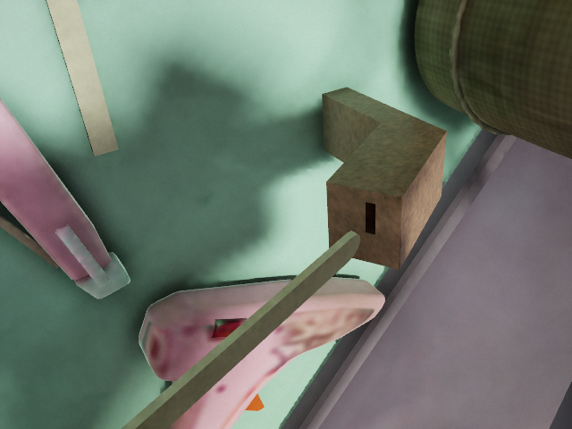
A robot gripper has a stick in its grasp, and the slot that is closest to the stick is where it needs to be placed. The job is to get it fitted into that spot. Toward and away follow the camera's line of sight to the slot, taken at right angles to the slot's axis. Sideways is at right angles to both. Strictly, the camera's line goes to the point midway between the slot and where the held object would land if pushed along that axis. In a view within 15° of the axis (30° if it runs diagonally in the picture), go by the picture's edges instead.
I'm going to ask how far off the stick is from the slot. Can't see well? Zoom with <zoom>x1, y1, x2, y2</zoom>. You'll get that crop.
<zoom>260, 160, 420, 320</zoom>
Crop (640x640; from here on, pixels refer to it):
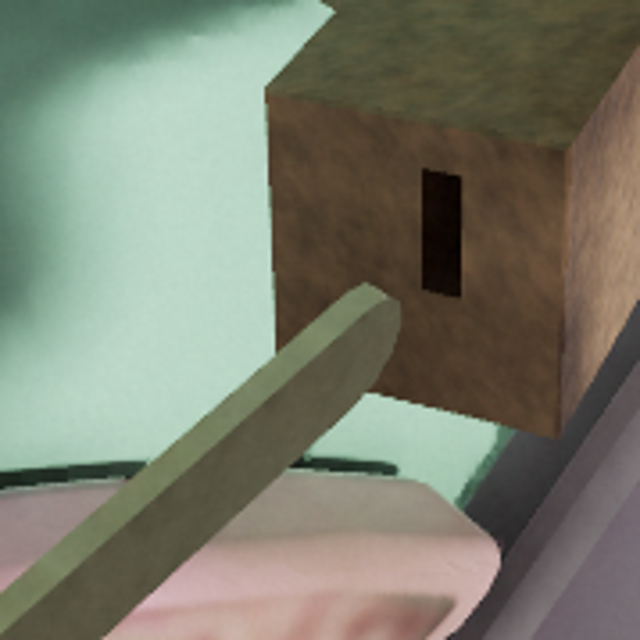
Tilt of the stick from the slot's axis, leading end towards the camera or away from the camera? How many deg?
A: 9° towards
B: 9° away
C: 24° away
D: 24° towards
A
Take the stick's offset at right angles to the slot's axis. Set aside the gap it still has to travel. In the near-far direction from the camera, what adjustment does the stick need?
Move it farther from the camera.
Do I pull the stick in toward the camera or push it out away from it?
Push it out away from the camera, 2.4 mm.
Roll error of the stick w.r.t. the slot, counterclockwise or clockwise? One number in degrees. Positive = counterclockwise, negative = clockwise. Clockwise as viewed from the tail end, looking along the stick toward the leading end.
-11
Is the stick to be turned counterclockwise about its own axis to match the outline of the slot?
yes
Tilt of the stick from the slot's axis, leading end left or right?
right
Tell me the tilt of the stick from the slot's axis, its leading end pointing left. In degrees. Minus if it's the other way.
-10
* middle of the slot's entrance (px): (441,234)
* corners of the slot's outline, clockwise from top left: (421,168), (462,176), (460,298), (421,289)
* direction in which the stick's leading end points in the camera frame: [0.65, -0.49, 0.58]
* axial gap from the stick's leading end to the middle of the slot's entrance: 13.7 mm
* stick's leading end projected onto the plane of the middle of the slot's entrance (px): (460,216)
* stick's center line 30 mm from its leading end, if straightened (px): (196,586)
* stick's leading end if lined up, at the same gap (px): (370,333)
